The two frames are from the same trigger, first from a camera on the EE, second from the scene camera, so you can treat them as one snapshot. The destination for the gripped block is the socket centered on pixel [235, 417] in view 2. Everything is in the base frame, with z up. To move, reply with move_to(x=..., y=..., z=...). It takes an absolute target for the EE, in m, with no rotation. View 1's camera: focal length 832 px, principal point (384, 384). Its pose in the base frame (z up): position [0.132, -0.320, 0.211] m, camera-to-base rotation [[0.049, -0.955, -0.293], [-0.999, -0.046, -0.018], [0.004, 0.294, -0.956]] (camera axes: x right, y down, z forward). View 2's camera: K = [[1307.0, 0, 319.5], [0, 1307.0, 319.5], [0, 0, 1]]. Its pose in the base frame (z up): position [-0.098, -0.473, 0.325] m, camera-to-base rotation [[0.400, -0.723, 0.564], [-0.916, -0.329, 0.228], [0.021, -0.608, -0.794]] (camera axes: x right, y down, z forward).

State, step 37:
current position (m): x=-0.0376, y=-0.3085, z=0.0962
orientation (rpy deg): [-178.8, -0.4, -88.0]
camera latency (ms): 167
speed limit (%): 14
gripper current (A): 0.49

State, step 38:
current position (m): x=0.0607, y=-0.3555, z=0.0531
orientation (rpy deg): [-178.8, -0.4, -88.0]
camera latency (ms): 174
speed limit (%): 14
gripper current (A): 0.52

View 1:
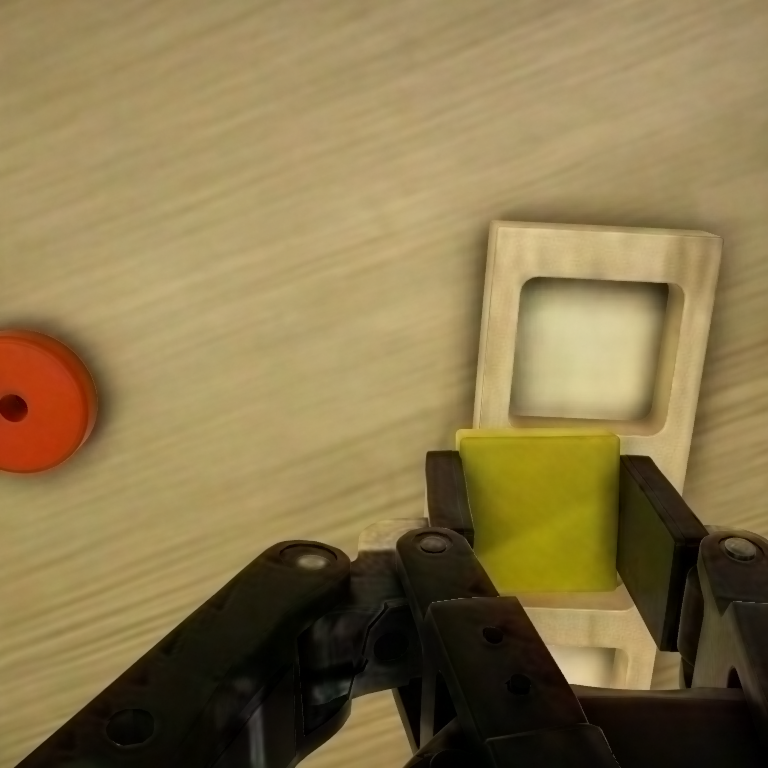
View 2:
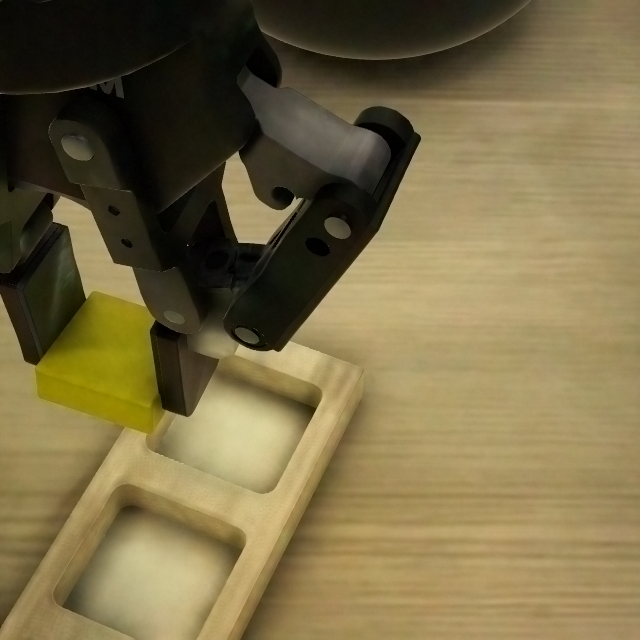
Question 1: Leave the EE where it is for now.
move_to(x=0.0607, y=-0.3555, z=0.0531)
